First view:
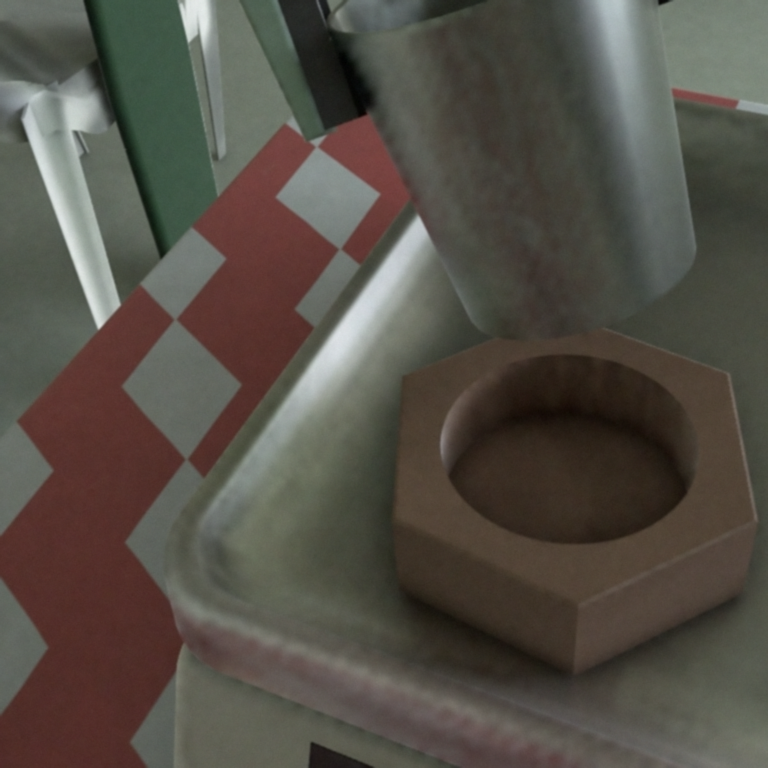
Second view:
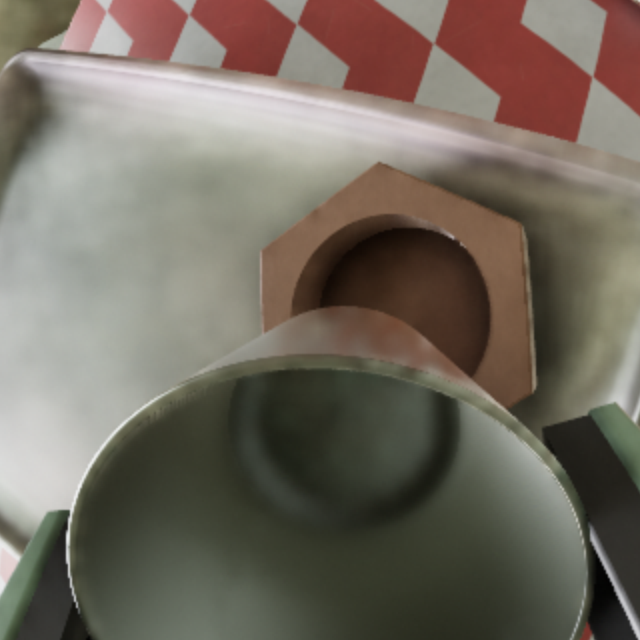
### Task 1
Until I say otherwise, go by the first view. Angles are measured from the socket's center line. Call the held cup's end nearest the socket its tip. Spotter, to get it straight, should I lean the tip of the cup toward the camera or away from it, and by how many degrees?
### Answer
Away from the camera, 13°
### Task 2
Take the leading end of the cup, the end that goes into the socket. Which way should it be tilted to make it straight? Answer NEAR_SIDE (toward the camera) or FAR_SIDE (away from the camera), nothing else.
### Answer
FAR_SIDE
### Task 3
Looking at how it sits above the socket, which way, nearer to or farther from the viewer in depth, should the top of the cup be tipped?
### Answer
Toward the viewer
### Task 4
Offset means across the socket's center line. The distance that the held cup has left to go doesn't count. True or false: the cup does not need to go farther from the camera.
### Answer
True
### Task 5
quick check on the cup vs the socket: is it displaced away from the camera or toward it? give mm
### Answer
away from the camera, 25 mm
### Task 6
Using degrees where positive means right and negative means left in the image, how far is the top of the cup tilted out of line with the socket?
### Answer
-19°
